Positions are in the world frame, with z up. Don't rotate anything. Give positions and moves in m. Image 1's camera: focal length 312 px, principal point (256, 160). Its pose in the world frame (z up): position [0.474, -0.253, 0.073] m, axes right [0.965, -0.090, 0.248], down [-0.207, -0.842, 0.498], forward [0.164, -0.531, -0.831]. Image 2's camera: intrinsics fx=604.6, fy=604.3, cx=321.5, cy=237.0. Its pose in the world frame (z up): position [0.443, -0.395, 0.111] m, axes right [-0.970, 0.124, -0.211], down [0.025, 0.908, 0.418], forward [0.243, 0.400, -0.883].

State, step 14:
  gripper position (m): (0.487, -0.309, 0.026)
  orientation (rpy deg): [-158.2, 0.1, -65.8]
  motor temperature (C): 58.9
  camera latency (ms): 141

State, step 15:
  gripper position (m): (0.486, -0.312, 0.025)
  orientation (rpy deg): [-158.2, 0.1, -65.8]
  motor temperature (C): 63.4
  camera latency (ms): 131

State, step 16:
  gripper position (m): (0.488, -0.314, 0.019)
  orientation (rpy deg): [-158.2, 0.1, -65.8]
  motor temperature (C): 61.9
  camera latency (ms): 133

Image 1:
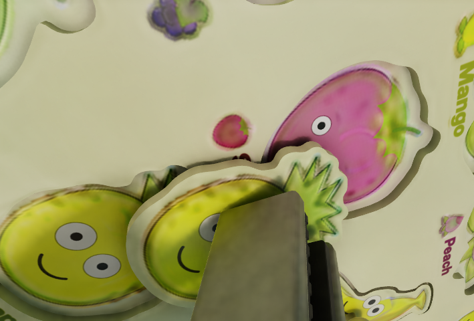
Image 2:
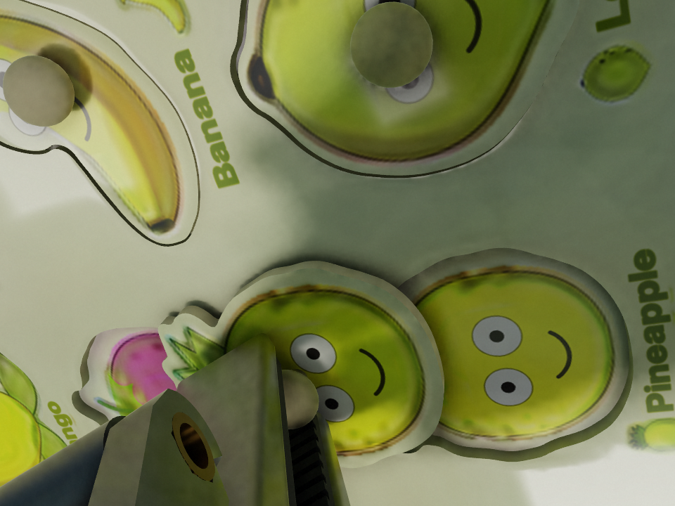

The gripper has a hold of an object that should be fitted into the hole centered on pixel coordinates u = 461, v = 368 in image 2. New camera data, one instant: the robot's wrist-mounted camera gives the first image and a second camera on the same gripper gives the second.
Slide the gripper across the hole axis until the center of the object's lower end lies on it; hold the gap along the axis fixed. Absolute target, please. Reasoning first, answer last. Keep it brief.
Now at (0.488, -0.314, 0.019)
Move by (-0.035, -0.001, 0.000)
x: 0.488 - 0.035 = 0.453
y: -0.314 - 0.001 = -0.315
z: 0.019 + 0.000 = 0.019
=> (0.453, -0.315, 0.019)
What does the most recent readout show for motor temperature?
61.9 C
